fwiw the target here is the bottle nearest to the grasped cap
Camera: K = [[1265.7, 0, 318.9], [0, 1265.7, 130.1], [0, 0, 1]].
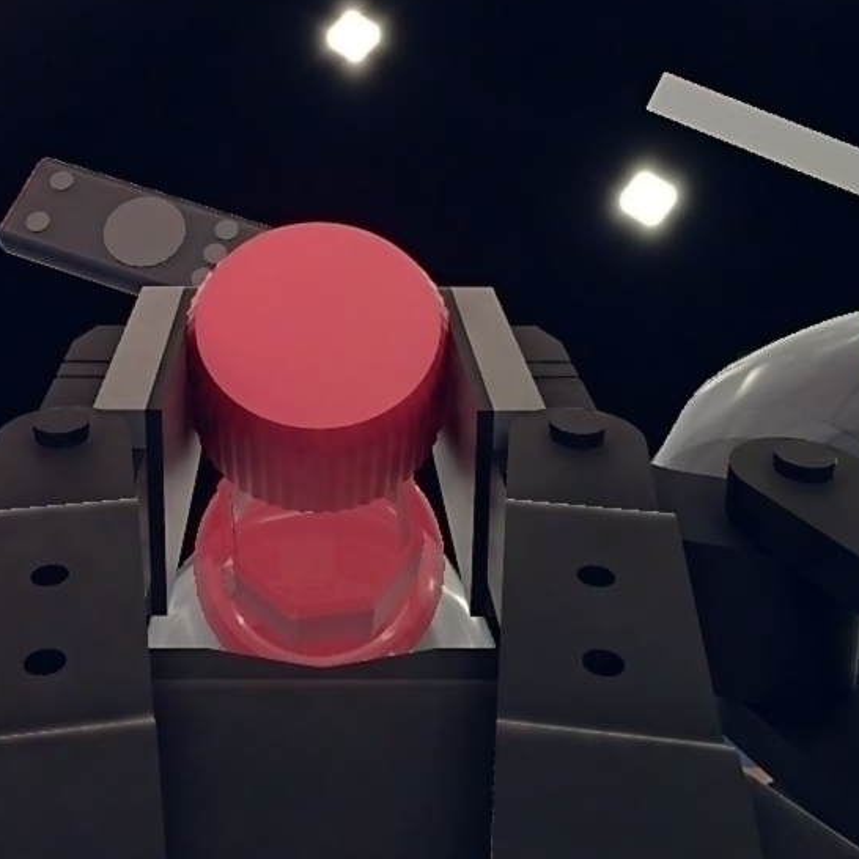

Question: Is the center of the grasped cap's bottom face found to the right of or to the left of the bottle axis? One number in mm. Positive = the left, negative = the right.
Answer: 0.3
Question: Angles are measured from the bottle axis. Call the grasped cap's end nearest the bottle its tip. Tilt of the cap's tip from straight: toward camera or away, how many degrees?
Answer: Toward, 5.9°
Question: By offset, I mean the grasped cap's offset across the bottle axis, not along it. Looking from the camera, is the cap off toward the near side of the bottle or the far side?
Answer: Far side
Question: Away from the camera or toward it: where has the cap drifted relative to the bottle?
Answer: Away from it
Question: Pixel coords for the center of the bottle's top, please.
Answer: (319,512)
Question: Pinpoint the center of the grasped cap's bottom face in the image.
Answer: (317,394)
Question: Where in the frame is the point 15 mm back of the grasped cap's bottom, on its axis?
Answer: (317,323)
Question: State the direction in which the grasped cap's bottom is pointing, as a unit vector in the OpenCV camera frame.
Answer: [0.00, 0.67, 0.74]
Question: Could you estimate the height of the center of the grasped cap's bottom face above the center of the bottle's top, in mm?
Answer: 5.4 mm
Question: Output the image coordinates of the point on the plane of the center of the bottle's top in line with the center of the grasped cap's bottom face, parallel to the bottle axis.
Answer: (317,412)
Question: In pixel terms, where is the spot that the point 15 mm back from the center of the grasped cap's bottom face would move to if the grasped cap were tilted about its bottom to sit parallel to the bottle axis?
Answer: (318,336)
